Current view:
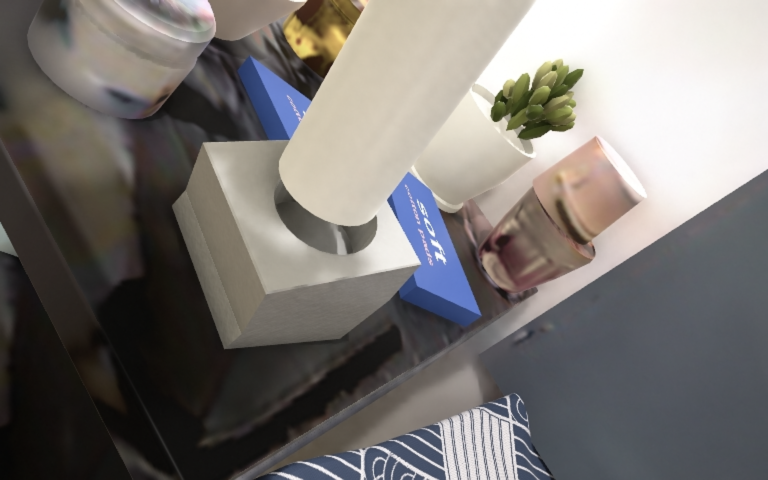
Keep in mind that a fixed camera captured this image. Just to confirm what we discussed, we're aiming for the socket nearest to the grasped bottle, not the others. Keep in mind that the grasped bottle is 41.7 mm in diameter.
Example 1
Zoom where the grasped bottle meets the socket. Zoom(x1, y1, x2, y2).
zoom(130, 0, 480, 350)
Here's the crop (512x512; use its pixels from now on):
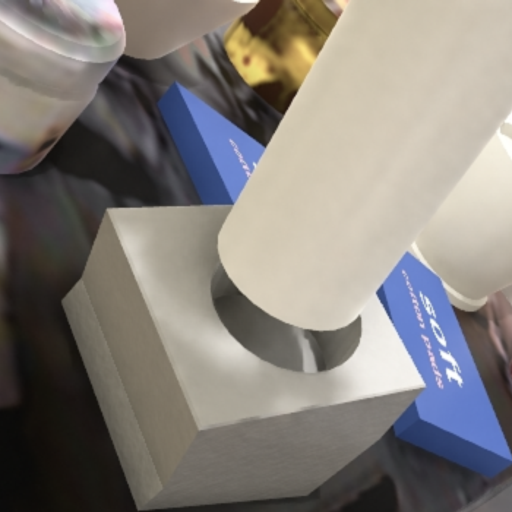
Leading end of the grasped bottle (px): [292, 268]
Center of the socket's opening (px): [288, 304]
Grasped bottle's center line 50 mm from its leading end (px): [389, 120]
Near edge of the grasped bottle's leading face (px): [265, 311]
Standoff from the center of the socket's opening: 9.0 mm
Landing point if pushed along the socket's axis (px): [279, 289]
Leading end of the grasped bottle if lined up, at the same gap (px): [302, 283]

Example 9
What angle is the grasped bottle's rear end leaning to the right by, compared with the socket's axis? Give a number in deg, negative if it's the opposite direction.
1

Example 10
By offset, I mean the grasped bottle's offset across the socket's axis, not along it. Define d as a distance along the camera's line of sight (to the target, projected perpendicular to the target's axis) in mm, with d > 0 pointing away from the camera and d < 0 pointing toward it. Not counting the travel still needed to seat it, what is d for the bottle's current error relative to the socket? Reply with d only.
3.0

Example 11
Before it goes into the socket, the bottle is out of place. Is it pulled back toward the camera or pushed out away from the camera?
Pushed out

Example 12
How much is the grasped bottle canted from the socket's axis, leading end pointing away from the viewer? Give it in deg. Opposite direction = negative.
-6
